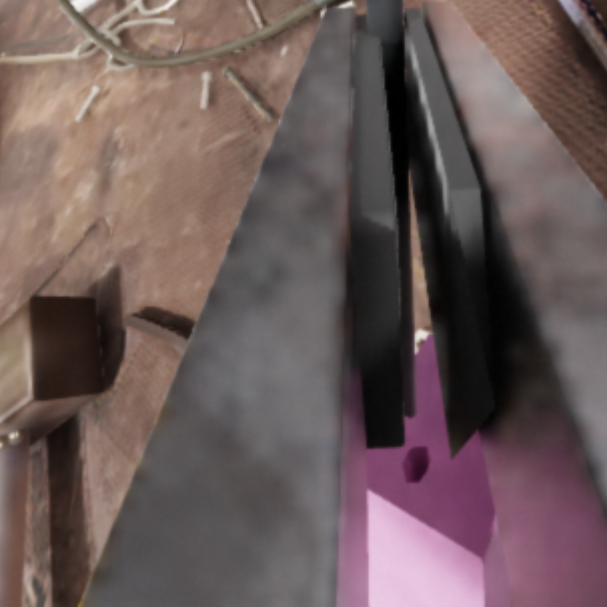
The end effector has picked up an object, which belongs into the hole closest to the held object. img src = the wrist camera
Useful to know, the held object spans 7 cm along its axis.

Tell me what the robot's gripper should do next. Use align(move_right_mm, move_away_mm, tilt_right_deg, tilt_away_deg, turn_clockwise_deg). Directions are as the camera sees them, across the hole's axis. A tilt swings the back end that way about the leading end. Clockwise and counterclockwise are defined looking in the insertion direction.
align(0.0, 1.6, 1, 2, 0)
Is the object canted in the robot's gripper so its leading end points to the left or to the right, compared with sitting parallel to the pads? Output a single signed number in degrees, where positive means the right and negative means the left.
+1.8
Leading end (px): (413, 415)
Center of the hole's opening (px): (416, 463)
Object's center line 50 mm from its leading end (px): (388, 88)
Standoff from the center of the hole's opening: 10.5 mm
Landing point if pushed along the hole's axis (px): (416, 474)
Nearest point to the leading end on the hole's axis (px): (412, 405)
